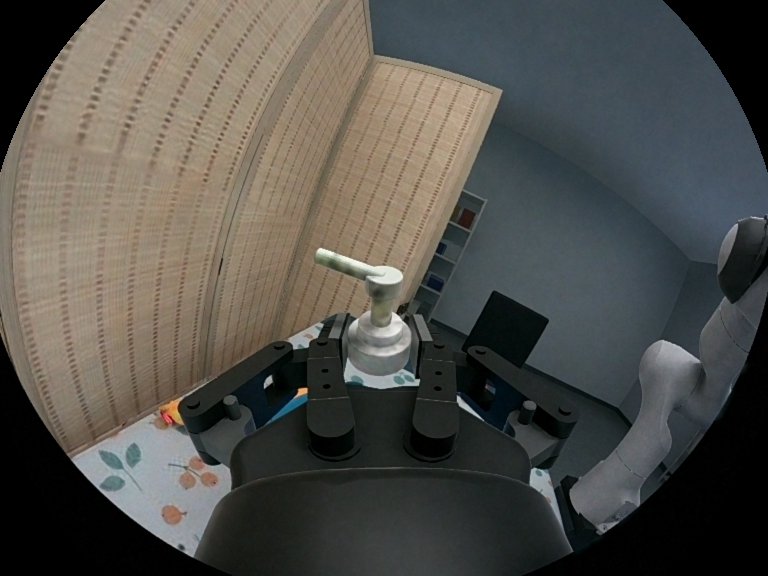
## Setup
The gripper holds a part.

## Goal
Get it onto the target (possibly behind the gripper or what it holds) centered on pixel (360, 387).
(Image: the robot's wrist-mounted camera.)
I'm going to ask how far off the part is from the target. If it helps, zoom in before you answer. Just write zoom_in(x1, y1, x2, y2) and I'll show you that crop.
zoom_in(350, 260, 510, 420)
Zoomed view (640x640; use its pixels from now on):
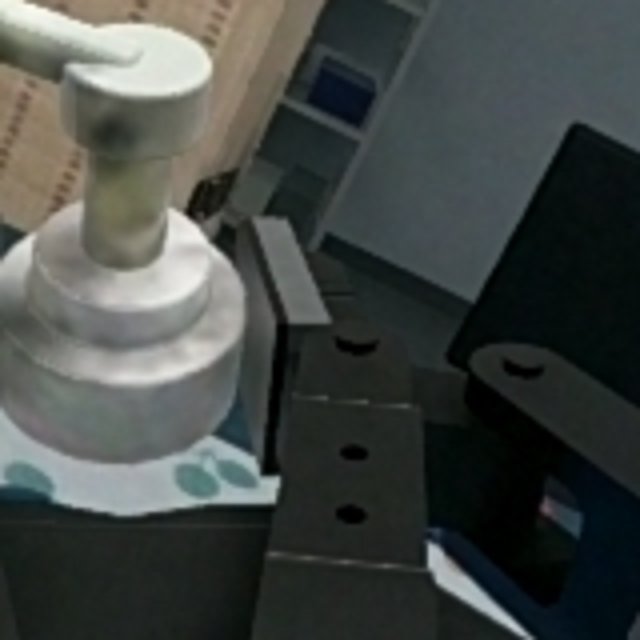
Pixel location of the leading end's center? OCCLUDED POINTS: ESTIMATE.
(112,374)
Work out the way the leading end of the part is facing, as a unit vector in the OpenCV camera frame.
[-0.07, 0.85, 0.52]
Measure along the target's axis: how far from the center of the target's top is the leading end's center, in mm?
29.0 mm
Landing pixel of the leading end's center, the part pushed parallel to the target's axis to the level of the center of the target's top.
(40,518)
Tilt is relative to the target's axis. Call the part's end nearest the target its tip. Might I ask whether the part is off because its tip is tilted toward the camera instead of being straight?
No
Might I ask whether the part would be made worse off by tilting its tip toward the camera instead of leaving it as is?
No
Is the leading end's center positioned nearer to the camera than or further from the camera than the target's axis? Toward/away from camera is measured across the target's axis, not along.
nearer
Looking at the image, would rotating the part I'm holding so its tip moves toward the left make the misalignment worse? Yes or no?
No
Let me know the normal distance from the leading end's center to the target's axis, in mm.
2.5 mm
